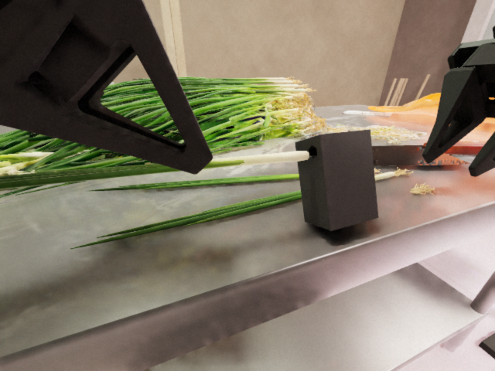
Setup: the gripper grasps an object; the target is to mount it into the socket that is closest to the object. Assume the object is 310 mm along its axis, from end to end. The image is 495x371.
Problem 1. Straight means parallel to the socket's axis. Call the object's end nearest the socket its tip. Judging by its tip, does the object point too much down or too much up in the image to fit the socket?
down
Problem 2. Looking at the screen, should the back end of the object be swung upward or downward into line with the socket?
downward
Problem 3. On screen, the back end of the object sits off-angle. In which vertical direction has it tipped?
Up
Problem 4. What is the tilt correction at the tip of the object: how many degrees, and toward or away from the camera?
3° away from the camera
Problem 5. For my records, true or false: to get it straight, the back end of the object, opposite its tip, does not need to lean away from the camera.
True
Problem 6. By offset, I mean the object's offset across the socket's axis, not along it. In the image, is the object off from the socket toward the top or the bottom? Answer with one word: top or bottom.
bottom
